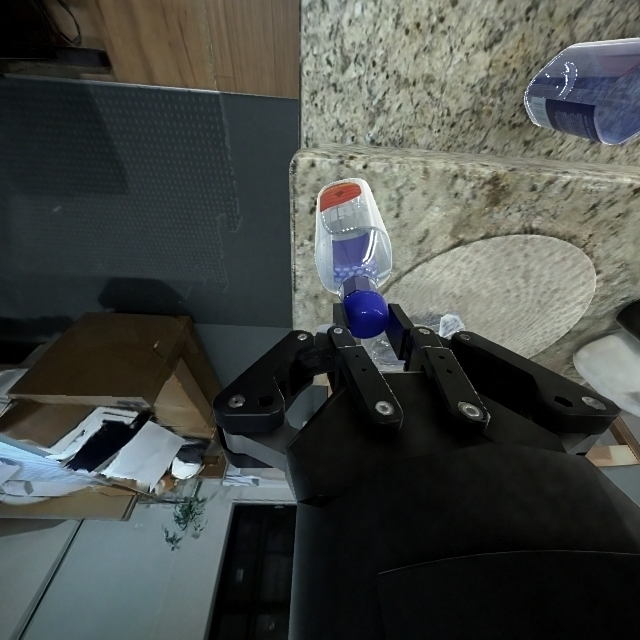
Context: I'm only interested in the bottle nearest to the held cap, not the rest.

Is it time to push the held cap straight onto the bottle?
No. Move the held cap 1.9 mm to the left. Then guide it straight on.
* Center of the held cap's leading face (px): (363, 306)
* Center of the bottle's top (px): (359, 303)
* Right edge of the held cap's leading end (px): (385, 302)
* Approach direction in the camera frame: [0.01, -0.72, 0.70]
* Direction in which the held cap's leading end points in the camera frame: [-0.01, -0.72, 0.70]
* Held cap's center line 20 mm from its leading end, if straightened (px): (366, 326)
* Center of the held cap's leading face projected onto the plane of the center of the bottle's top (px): (362, 303)
